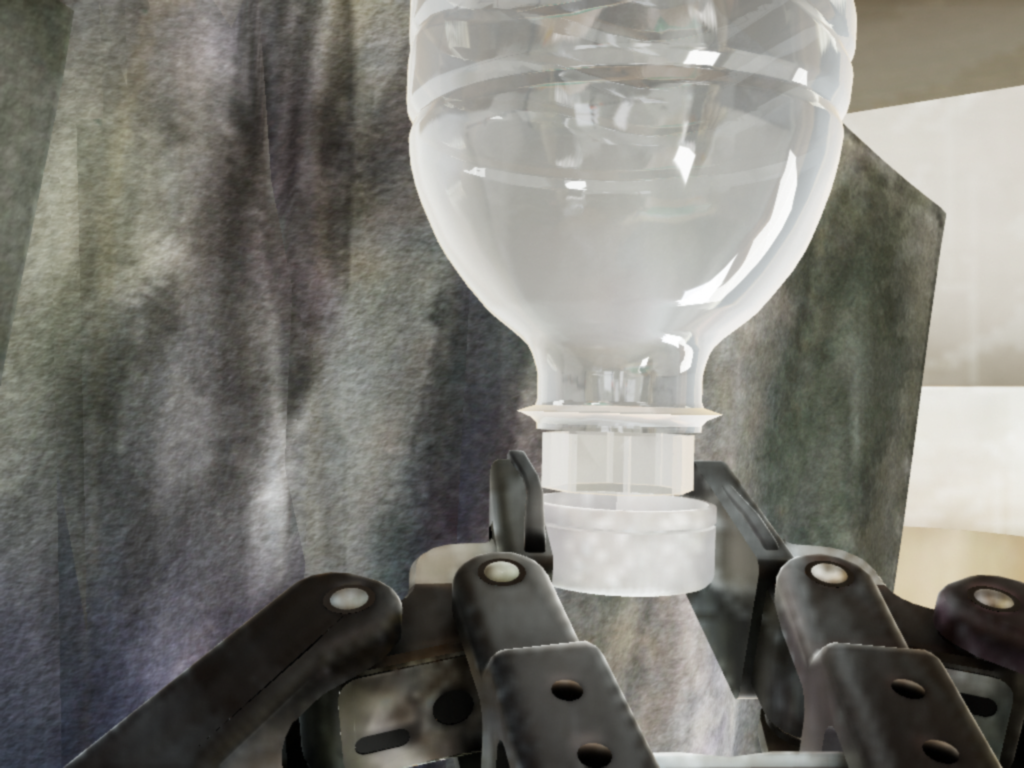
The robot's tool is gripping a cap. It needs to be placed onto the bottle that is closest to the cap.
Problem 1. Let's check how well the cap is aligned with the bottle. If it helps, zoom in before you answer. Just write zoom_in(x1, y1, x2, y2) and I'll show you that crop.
zoom_in(440, 390, 750, 700)
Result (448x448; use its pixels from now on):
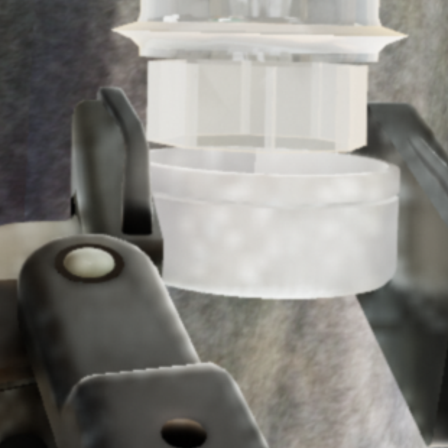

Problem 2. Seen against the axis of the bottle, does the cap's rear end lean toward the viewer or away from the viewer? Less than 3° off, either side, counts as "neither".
neither

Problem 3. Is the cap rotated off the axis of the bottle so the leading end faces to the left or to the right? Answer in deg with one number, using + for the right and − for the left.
0

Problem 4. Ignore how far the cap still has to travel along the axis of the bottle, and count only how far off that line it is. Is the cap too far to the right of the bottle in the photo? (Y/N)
Y
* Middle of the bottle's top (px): (257, 143)
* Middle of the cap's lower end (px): (263, 160)
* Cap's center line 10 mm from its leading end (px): (260, 253)
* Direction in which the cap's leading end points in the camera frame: [0.03, -1.00, 0.01]
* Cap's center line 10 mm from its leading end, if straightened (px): (261, 254)
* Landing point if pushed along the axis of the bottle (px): (263, 143)
